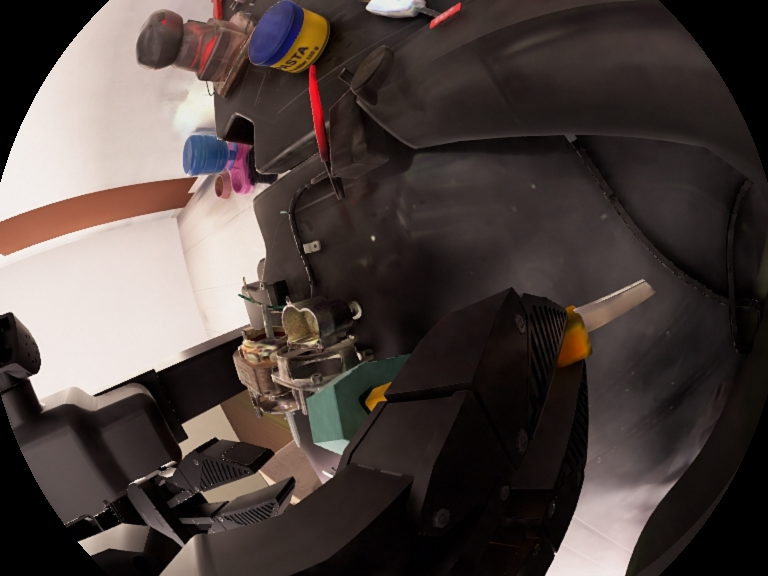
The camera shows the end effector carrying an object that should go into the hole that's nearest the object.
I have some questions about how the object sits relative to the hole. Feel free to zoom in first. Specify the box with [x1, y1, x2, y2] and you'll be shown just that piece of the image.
[330, 370, 430, 470]
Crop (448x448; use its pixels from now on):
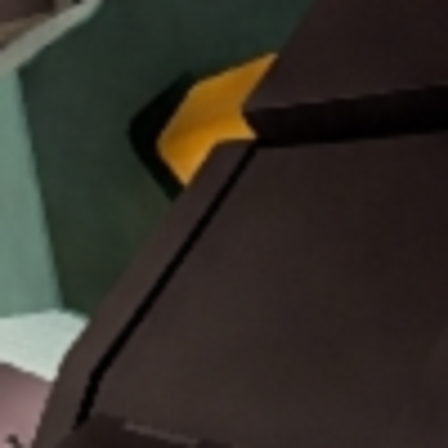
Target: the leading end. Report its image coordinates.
[212, 175]
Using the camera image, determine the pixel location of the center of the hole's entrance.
[205, 169]
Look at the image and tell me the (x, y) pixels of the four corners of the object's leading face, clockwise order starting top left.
[186, 86], [271, 198], [238, 264], [146, 149]
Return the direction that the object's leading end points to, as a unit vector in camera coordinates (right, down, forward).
[-0.77, 0.45, 0.45]
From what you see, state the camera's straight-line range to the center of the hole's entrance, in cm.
16.2 cm
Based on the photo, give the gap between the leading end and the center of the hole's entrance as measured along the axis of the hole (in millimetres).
2.5
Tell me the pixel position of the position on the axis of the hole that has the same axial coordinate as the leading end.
[217, 165]
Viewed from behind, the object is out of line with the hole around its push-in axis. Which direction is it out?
Counterclockwise
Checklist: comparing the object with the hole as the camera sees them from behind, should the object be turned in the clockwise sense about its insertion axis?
Yes
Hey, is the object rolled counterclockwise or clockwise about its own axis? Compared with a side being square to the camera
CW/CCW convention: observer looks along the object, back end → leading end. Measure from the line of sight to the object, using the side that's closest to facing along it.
Counterclockwise
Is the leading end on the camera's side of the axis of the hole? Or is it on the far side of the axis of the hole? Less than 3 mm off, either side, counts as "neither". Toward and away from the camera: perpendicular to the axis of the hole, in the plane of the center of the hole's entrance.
neither
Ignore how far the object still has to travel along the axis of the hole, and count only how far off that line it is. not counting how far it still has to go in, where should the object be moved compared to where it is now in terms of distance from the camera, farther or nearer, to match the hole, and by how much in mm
farther, 1.3 mm
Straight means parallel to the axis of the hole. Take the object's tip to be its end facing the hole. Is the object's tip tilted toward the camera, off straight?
Yes.
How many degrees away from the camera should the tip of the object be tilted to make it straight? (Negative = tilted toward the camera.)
12.7°
